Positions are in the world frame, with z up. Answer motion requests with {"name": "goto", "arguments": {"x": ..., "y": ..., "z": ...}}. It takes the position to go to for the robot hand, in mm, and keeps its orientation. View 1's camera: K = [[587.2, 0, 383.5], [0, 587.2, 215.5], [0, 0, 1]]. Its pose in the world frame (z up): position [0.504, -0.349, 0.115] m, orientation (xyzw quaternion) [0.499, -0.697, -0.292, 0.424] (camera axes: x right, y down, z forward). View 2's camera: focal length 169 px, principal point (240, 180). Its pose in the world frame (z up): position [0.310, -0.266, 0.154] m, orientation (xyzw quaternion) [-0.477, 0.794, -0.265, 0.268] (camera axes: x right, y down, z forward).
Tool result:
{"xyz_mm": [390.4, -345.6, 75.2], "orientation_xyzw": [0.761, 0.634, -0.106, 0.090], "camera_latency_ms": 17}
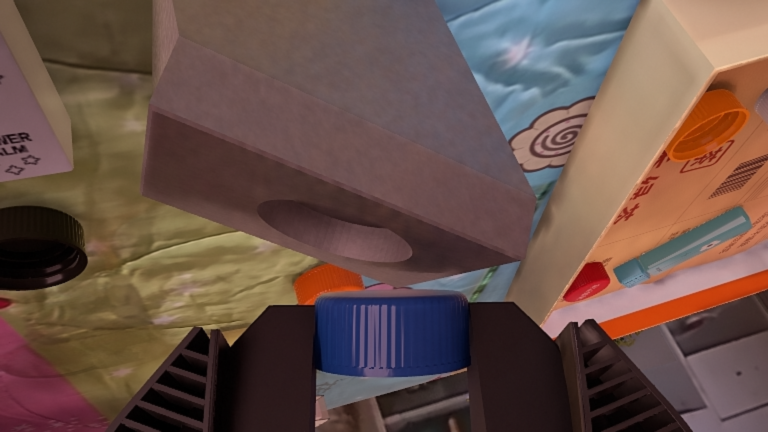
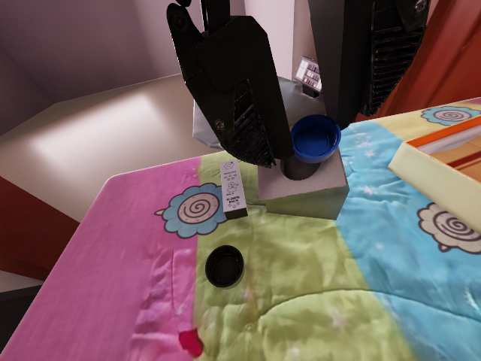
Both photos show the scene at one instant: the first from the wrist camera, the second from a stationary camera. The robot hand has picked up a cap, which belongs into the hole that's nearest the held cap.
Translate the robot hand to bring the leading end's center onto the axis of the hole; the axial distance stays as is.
{"name": "goto", "arguments": {"x": 393.3, "y": -333.5, "z": 67.6}}
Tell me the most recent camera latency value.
17 ms
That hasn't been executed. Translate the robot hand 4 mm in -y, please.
{"name": "goto", "arguments": {"x": 390.4, "y": -349.6, "z": 75.2}}
